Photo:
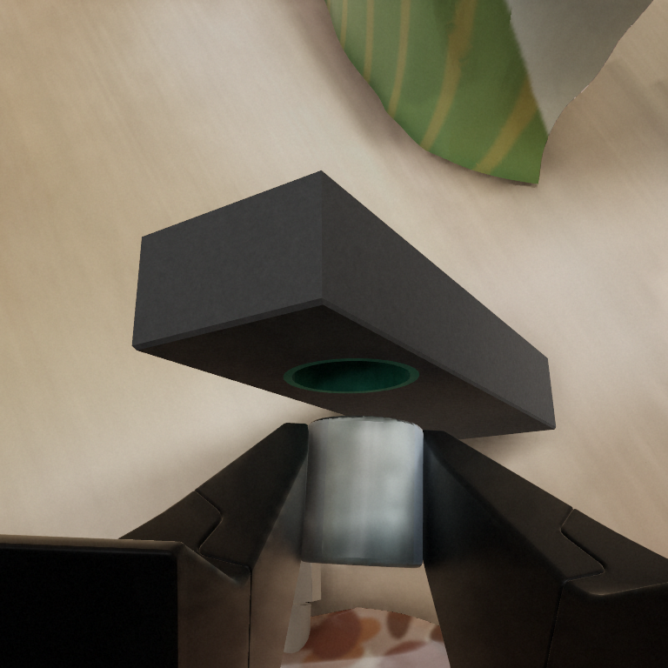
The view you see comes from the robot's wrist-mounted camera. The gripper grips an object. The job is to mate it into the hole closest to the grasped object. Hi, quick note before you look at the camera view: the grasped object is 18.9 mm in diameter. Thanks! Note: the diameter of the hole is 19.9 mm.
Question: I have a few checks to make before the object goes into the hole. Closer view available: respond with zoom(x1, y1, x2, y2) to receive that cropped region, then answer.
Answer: zoom(160, 270, 510, 620)
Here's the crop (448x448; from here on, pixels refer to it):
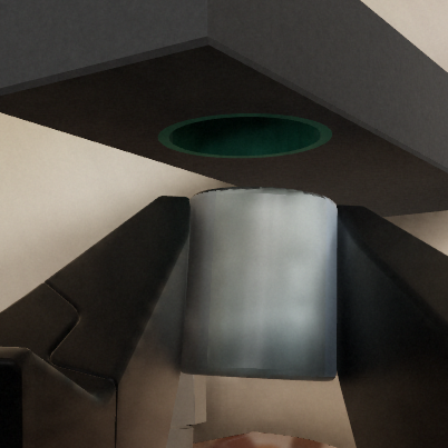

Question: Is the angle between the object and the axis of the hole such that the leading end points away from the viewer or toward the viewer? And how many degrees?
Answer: Away, 0.4°

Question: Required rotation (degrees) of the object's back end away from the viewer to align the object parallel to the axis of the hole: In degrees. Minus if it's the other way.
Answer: 0.4

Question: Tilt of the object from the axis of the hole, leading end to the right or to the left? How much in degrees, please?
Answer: Right, 3.5°

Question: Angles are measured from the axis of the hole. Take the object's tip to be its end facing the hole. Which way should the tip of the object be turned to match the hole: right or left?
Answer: Left

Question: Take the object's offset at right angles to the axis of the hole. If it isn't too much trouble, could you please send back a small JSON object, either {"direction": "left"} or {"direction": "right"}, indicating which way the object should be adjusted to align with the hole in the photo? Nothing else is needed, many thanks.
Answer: {"direction": "left"}

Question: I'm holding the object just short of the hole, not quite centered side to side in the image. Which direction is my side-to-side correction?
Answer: Leftward.

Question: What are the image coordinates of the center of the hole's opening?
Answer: (244, 137)

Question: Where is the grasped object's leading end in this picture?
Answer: (262, 200)

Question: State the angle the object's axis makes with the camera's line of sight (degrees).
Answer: 79.1°

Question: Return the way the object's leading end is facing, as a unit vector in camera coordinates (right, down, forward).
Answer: [0.05, -0.95, 0.32]

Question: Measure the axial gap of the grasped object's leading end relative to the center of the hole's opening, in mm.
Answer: 8.3 mm

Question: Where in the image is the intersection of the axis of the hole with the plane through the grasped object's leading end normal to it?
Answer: (246, 200)

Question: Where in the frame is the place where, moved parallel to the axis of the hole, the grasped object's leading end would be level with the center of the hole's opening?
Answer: (261, 137)
